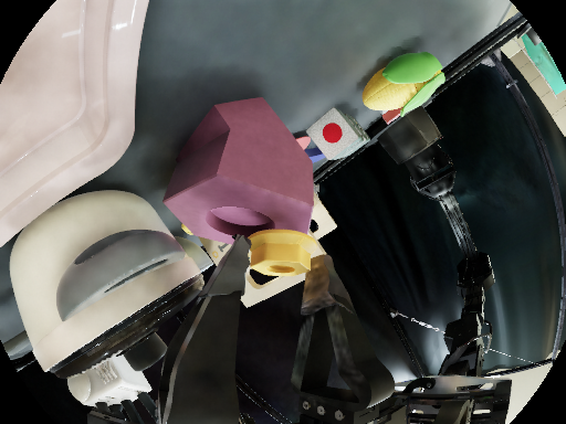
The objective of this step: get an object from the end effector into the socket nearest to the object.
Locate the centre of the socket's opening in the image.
(239, 224)
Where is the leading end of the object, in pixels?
(281, 244)
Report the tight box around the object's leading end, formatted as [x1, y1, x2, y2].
[246, 228, 316, 255]
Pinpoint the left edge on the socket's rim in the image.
(205, 220)
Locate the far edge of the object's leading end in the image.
(277, 255)
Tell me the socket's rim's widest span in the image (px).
71
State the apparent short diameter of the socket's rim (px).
29
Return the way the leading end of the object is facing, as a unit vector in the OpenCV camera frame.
[0.04, -0.85, 0.52]
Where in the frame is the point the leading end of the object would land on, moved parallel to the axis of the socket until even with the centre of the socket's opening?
(282, 228)
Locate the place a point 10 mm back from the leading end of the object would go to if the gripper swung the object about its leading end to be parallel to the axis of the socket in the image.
(280, 263)
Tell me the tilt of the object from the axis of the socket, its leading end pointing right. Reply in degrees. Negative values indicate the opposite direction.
-0.2
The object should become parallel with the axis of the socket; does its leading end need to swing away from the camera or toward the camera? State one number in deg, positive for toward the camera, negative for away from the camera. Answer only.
3.0
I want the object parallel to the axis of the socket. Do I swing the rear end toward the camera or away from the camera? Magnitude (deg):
3.0° away
